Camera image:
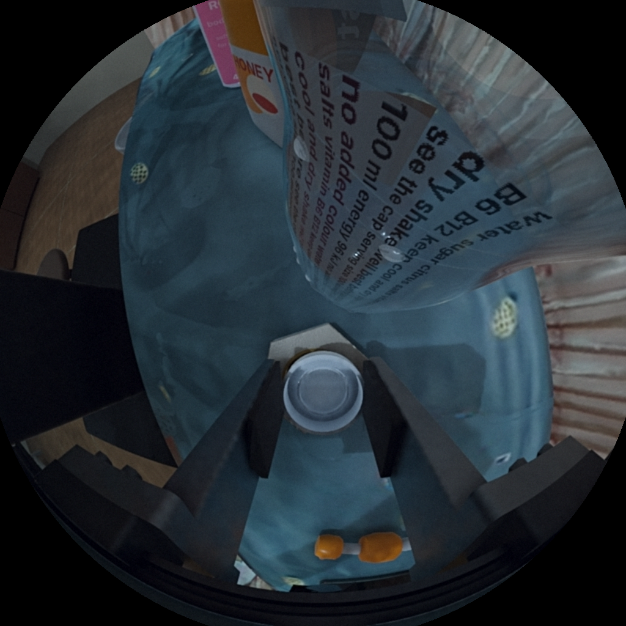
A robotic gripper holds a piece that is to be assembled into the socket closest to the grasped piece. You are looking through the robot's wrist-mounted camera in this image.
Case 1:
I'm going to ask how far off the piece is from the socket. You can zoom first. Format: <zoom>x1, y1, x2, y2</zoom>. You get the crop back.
<zoom>230, 300, 380, 450</zoom>
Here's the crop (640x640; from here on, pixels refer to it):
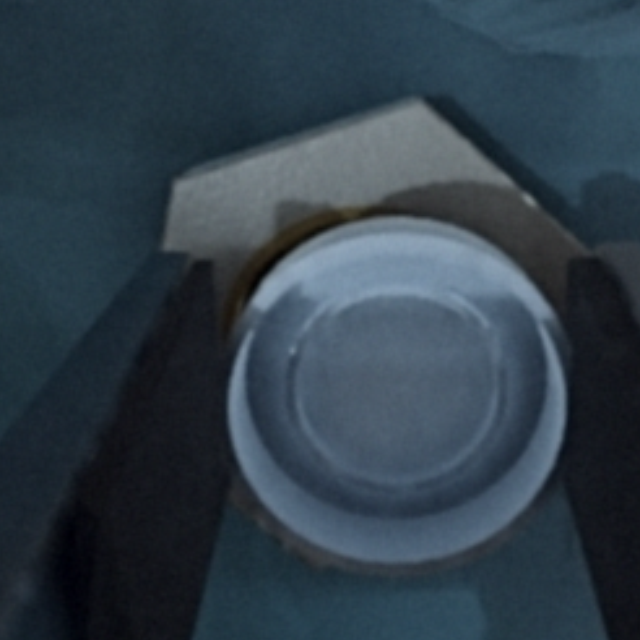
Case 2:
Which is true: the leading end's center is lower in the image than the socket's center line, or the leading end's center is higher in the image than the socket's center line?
Higher
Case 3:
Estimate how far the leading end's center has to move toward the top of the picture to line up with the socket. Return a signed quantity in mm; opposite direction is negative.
-6
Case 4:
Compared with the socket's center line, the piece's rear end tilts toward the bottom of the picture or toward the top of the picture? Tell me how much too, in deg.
Up, 0.5 deg
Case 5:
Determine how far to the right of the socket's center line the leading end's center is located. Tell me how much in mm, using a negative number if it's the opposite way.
+3
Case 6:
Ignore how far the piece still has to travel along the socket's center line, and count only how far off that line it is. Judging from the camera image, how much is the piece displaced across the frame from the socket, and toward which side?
3 mm toward the right
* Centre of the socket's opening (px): (366, 352)
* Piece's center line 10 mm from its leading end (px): (397, 408)
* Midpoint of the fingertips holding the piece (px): (396, 368)
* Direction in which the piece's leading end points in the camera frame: [0.03, 0.04, 1.00]
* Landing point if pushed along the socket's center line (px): (388, 311)
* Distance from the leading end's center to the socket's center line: 6 mm
